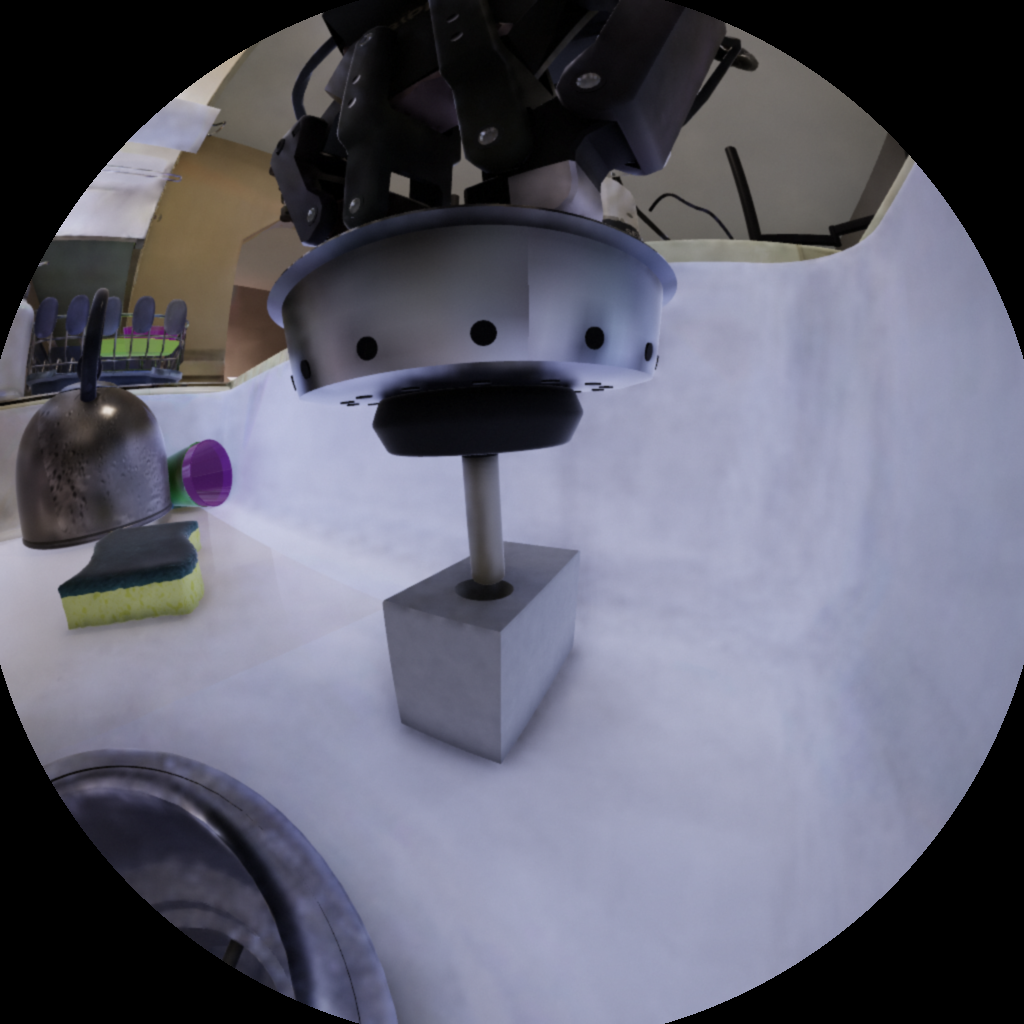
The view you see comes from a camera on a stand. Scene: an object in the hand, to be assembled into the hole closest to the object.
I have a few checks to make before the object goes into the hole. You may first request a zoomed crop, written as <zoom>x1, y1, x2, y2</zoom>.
<zoom>380, 420, 590, 630</zoom>
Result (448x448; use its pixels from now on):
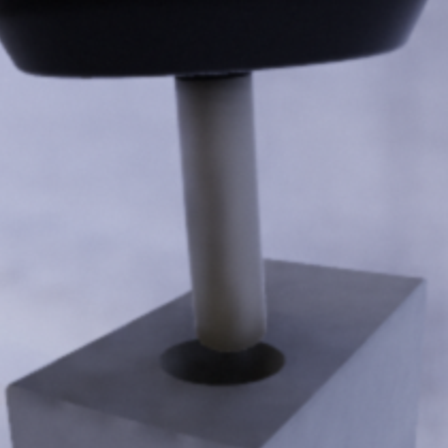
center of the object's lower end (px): (231, 341)
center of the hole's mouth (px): (221, 359)
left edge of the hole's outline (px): (158, 359)
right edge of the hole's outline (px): (285, 359)
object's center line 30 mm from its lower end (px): (212, 65)
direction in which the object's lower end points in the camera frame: [0.05, 0.96, 0.27]
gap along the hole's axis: 1.5 mm
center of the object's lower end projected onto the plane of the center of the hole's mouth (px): (232, 353)
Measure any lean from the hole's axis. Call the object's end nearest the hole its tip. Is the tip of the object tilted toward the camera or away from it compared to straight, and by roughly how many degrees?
Away from the camera, 5°
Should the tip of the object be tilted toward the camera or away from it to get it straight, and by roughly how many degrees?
Toward the camera, 5°
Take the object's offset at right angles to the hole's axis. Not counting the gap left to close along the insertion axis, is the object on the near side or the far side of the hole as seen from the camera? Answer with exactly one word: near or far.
far
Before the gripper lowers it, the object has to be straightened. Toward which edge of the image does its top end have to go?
Right
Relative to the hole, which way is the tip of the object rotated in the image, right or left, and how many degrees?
Right, 4 degrees
